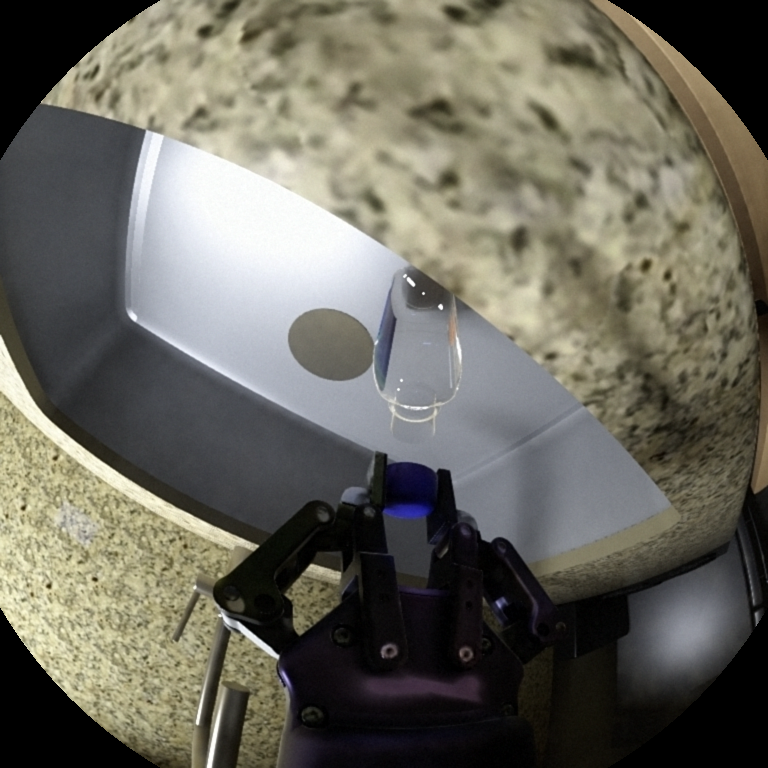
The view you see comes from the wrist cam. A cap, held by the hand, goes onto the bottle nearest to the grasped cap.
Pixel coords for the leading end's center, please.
(408, 476)

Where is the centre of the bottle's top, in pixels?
(414, 407)

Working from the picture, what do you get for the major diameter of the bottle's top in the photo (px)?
48 px

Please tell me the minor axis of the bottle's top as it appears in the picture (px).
32 px

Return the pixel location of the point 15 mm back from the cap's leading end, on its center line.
(405, 502)

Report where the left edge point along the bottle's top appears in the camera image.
(390, 405)

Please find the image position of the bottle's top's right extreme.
(438, 409)

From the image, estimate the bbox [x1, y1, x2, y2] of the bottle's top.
[390, 390, 438, 422]

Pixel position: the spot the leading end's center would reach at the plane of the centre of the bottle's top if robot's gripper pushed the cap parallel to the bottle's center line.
(414, 409)

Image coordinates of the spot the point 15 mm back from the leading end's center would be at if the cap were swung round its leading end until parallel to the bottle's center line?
(406, 502)

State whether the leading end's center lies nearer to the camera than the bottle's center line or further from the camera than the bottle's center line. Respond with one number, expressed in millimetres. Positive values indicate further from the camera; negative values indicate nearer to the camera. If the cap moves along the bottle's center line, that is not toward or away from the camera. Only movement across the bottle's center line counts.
2

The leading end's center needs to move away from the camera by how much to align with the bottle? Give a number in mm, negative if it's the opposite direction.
-2

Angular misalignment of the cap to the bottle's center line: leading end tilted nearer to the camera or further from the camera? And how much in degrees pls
0°
